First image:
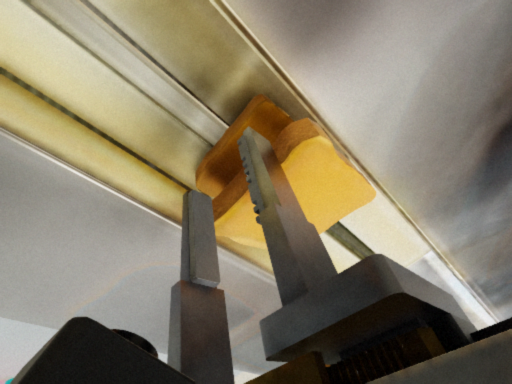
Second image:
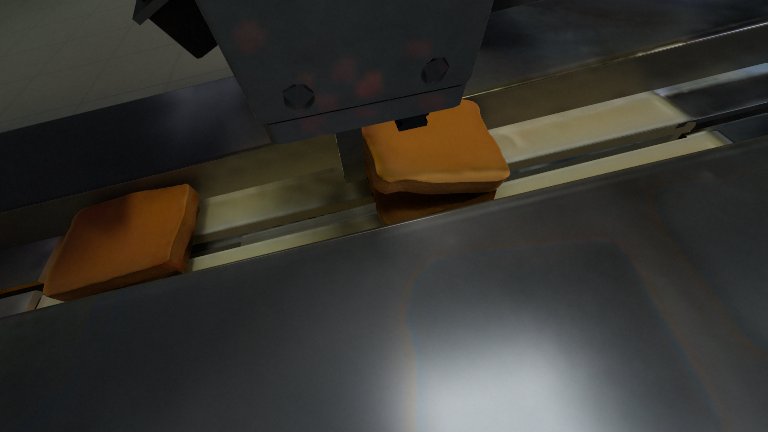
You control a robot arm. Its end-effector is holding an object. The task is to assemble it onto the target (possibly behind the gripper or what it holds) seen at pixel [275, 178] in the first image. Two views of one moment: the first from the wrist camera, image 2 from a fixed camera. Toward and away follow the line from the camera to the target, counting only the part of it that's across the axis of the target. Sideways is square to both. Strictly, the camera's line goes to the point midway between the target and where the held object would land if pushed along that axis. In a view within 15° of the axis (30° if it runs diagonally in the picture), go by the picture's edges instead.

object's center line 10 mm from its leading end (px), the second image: [430, 138]
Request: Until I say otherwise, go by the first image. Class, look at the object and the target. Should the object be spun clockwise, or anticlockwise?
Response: anticlockwise
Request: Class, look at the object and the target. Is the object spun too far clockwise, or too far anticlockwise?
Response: clockwise
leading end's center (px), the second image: [424, 149]
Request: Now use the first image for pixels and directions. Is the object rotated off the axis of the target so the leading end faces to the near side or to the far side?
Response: near side
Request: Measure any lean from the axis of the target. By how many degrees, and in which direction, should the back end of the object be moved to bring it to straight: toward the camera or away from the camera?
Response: 19.1°, toward the camera
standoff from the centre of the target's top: 19.7 mm
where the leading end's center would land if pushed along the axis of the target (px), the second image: [425, 169]
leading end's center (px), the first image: [289, 193]
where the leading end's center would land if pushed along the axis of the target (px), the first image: [280, 175]
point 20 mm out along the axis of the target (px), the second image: [425, 153]
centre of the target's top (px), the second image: [425, 173]
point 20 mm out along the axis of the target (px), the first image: [284, 196]
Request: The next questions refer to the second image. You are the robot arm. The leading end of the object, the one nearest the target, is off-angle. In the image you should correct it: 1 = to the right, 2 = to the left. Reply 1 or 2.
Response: 1
